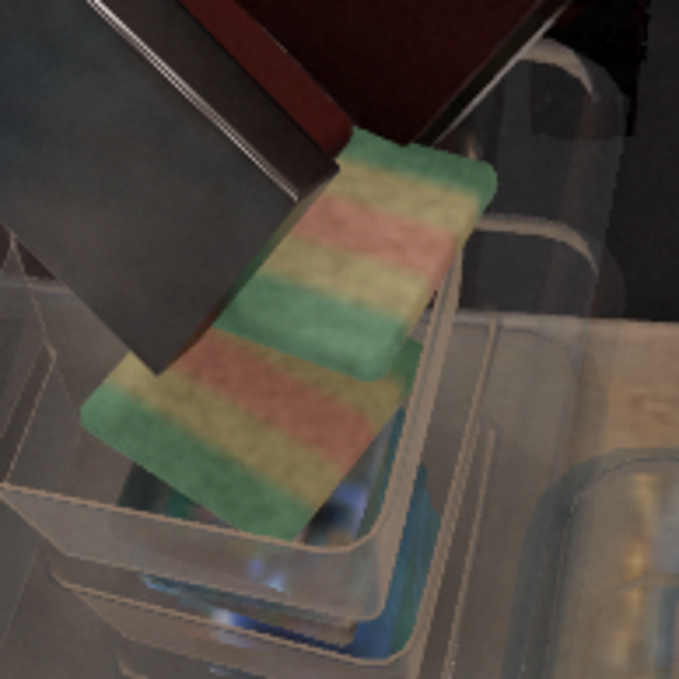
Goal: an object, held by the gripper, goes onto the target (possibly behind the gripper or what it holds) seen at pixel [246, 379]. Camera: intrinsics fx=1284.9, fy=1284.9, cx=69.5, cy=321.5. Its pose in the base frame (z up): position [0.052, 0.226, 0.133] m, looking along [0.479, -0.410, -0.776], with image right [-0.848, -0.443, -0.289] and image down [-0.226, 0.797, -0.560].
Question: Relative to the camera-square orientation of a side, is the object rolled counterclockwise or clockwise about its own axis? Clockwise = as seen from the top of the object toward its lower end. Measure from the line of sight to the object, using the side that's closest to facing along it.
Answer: Clockwise
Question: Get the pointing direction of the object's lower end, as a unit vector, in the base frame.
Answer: [0.08, 0.19, -0.98]
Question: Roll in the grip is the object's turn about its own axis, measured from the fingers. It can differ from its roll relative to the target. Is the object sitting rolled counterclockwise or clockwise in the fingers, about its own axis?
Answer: Counterclockwise
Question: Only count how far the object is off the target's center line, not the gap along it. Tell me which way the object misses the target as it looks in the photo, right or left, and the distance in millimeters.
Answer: Right, 6.5 millimeters
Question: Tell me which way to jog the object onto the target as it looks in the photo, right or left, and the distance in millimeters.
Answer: Left, 6.5 millimeters
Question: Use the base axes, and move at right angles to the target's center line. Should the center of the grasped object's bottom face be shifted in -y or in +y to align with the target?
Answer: +y
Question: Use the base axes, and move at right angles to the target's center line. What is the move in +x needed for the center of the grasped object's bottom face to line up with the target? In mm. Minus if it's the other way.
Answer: 5.6
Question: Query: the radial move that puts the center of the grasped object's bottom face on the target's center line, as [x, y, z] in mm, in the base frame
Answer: [5.6, 3.4, 0.0]
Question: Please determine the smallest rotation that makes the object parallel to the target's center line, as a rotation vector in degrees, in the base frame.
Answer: [-11, 5, 0]
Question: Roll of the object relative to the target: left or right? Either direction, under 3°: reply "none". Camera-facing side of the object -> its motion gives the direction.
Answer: Right
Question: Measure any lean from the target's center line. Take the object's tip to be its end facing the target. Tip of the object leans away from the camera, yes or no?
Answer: No
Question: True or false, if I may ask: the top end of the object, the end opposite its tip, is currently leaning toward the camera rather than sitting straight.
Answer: False
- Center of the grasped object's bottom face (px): (295, 240)
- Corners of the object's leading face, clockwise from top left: (230, 118), (498, 193), (377, 392), (90, 287)
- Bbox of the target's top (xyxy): [69, 239, 435, 546]
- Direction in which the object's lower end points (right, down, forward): [0.13, 0.68, 0.72]
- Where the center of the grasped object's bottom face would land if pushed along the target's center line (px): (326, 362)
